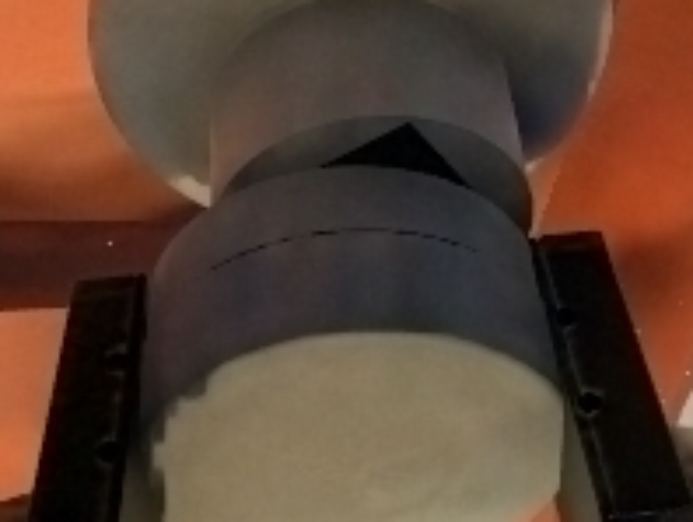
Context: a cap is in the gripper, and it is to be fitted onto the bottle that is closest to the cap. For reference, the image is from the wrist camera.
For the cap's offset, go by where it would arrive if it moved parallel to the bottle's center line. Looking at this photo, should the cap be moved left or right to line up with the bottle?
It should be moved right.

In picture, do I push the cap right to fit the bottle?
Yes

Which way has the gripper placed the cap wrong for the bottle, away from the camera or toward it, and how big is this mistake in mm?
Away from the camera, 7.4 mm.

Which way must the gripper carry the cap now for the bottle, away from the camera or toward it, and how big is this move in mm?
Toward the camera, 7.4 mm.

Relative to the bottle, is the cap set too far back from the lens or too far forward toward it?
Too far back from the lens, 7.4 mm.

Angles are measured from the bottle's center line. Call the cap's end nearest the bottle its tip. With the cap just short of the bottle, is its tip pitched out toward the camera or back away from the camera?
Back away from the camera
